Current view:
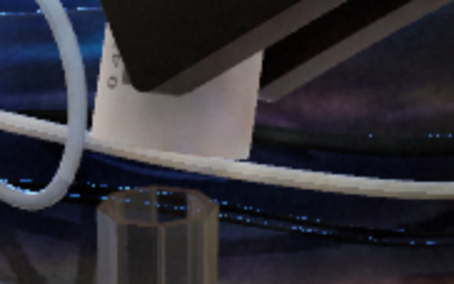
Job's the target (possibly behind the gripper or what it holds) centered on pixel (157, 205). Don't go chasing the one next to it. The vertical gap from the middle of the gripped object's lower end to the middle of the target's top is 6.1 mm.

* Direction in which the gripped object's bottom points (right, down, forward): [-0.14, 0.98, 0.15]
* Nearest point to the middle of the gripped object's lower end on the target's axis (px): (157, 154)
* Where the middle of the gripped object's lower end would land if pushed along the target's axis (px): (169, 198)
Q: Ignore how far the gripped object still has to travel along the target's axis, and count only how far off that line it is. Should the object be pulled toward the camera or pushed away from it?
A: pulled
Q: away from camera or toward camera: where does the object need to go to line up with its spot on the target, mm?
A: toward camera, 2.2 mm
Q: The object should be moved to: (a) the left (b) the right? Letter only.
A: a
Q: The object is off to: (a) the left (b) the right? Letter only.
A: b
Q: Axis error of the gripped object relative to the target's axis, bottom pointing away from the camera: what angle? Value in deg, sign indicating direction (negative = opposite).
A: -15
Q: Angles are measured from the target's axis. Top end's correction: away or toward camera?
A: toward
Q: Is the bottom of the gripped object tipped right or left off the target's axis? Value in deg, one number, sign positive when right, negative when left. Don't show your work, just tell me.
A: -8
